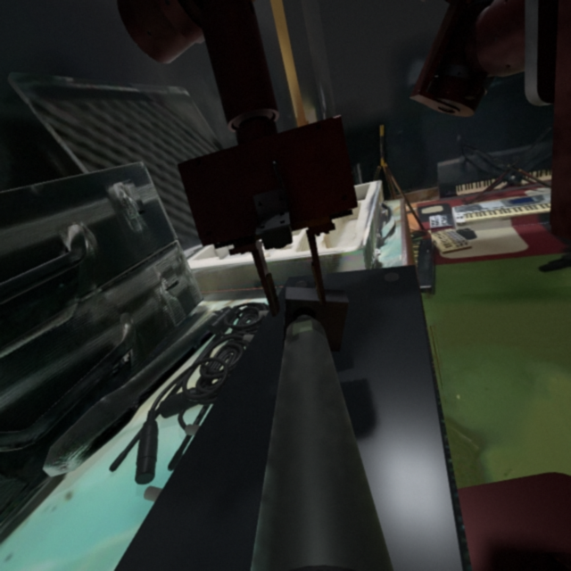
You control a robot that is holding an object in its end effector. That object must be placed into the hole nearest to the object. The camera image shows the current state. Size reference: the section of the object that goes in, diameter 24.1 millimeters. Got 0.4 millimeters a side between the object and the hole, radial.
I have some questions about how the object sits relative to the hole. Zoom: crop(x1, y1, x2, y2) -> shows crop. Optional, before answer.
crop(230, 280, 370, 420)
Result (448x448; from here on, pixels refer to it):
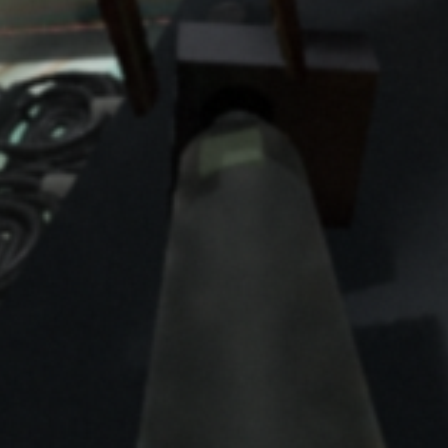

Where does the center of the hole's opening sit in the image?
(237, 116)

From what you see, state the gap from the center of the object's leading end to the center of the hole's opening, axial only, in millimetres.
13 mm

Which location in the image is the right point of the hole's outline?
(274, 113)

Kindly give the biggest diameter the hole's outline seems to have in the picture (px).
74 px

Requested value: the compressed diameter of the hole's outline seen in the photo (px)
62 px

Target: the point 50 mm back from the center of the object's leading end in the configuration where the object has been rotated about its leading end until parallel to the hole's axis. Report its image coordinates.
(247, 247)

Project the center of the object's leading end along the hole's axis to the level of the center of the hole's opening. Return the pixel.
(237, 120)

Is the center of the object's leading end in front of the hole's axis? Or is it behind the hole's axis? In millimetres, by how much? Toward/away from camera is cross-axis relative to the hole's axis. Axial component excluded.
behind, 2 mm

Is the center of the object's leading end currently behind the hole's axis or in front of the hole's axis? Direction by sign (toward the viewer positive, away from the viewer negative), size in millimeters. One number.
-2

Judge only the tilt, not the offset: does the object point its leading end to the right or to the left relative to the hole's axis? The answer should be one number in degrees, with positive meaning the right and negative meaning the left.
0

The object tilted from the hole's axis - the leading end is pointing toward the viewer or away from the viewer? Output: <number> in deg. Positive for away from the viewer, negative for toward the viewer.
15

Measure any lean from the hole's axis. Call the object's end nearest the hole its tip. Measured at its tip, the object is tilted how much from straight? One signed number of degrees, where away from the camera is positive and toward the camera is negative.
+15°

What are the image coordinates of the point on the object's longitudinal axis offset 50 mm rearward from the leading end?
(242, 204)

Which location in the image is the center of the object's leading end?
(239, 143)
